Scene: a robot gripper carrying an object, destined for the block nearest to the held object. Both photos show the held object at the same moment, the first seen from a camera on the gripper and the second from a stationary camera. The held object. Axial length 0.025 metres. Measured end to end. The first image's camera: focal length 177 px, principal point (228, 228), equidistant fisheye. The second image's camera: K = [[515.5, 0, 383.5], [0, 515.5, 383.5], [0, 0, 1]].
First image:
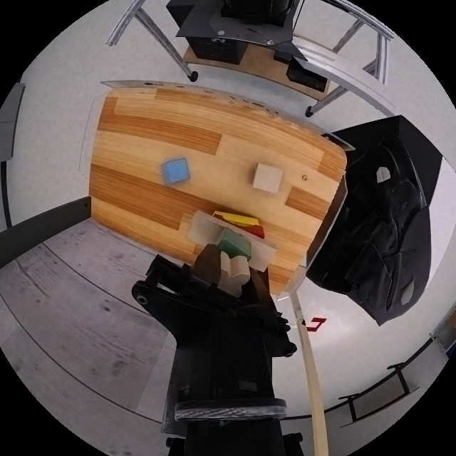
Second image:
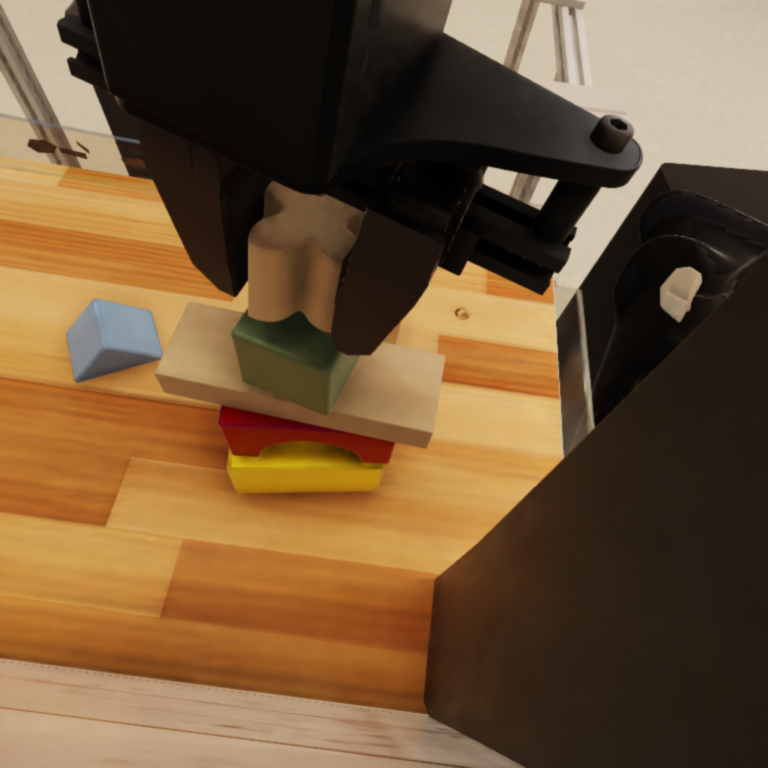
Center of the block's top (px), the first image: (228, 260)
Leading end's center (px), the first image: (227, 265)
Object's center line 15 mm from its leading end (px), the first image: (228, 276)
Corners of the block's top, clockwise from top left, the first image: (223, 238), (252, 257), (232, 279), (205, 262)
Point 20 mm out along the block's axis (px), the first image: (225, 274)
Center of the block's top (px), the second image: (303, 311)
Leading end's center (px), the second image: (303, 291)
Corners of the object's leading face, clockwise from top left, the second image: (265, 247), (354, 266), (344, 338), (245, 319)
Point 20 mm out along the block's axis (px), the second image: (299, 261)
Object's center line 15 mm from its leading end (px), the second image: (309, 249)
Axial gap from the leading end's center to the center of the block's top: 9 mm
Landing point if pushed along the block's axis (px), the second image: (304, 311)
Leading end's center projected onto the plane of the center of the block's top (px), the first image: (228, 260)
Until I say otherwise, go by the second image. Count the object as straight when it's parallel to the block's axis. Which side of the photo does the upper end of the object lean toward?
The right.
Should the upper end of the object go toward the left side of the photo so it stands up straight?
Yes
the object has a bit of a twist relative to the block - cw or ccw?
ccw
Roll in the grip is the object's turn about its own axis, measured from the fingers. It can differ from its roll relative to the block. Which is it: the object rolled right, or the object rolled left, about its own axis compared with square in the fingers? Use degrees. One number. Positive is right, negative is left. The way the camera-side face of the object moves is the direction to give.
18
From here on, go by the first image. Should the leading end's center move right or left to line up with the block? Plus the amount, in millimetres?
0 mm
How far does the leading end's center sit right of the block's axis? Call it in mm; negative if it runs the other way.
0
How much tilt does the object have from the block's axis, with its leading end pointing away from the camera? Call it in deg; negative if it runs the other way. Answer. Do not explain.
2
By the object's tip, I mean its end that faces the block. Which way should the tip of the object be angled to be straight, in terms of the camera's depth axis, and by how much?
Toward the camera, 2°
